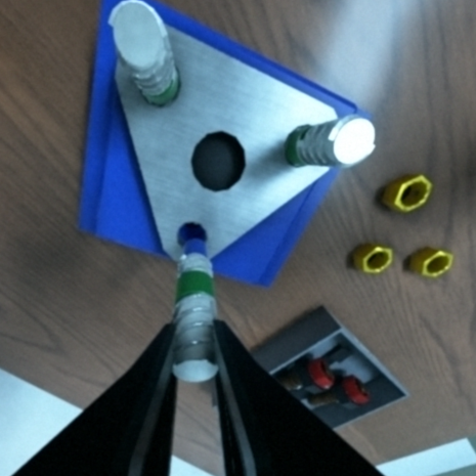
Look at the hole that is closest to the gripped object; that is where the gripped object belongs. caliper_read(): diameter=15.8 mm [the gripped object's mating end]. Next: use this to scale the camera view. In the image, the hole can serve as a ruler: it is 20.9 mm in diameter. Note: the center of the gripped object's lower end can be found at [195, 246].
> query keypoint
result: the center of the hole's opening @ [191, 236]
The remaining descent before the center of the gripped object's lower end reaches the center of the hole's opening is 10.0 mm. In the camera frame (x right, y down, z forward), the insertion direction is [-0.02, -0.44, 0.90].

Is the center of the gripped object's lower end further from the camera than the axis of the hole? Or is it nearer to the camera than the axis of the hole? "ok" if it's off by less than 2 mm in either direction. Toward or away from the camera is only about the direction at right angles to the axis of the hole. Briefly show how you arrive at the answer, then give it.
Leading end at [195, 246], hole at [191, 236]
Gap along the axis ≈ 10.0 mm
Pushed straight in, it lands at [195, 241]
Its miss has a component of 4.1 px further from the camera
Scale that way ≈ 1.28 px/mm
Offset = 4.1 / 1.28 = 3.2 mm
Answer: further

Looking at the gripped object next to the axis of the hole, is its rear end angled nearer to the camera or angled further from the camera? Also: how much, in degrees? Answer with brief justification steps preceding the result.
Leading end at [195, 246]
50 mm back along its center line: [195, 299]
If it were straight, that would be at [193, 286]
The difference has a component of 13.3 px further from the camera
At about 1.68 px/mm, that's 13.3 / 1.68 = 7.9 mm
Its rear end leans asin(7.9 / 50) = 9° that way, so its leading end points nearer to the camera
Answer: 9° further
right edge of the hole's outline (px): [207, 237]
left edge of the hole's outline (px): [176, 235]
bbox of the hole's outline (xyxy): [176, 222, 207, 250]
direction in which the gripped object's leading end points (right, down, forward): [-0.02, -0.58, 0.81]
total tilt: 9°
